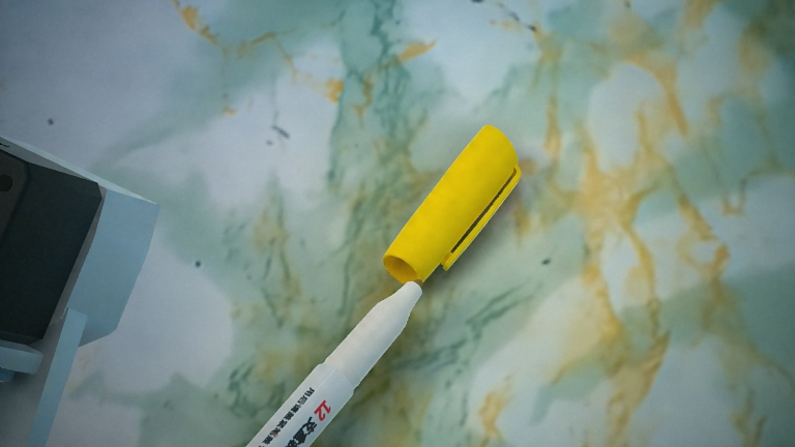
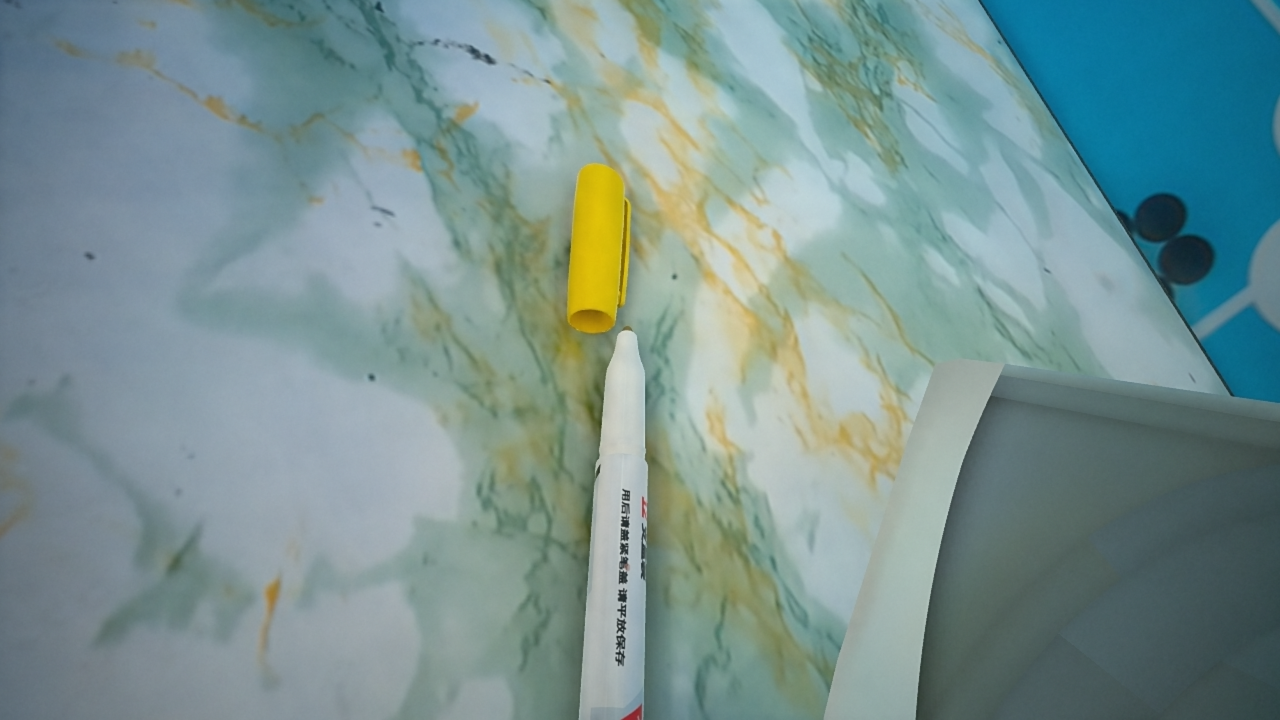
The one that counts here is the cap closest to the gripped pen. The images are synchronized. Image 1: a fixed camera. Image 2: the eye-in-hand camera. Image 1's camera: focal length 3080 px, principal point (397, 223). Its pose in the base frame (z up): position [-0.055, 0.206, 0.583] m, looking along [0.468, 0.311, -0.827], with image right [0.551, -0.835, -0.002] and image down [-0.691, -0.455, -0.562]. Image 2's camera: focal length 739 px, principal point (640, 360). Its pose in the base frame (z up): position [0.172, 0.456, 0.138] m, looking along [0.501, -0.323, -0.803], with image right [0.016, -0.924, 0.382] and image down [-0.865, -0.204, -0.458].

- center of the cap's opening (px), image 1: (401, 270)
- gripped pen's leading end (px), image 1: (421, 280)
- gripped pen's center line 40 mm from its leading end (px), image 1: (315, 403)
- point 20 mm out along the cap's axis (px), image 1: (351, 334)
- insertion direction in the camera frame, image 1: [0.56, -0.69, 0.46]
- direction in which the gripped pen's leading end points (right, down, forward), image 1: [0.57, -0.65, 0.50]
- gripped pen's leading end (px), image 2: (627, 326)
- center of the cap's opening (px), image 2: (591, 321)
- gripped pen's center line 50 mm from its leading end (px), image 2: (618, 552)
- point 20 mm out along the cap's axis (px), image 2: (585, 402)
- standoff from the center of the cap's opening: 2.3 mm
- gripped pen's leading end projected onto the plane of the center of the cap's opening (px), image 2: (627, 317)
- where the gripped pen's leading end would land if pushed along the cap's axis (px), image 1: (426, 273)
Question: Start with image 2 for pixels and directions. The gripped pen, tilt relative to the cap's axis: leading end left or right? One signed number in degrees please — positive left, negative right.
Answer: 0
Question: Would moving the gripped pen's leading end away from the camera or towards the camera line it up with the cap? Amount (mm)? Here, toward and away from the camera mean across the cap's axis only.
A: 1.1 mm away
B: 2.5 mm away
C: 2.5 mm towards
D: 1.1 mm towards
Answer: B
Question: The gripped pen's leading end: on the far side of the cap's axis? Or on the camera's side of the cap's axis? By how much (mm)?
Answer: camera's side, 2.5 mm
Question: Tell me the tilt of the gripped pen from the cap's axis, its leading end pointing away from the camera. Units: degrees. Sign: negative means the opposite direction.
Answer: 3
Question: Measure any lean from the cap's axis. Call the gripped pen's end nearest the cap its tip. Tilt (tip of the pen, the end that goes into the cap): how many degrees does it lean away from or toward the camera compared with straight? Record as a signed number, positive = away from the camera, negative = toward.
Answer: 3°
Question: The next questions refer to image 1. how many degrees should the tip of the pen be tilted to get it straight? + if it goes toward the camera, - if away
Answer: +3°
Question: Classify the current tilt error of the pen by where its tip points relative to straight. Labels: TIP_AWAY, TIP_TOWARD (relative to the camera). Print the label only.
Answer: TIP_AWAY
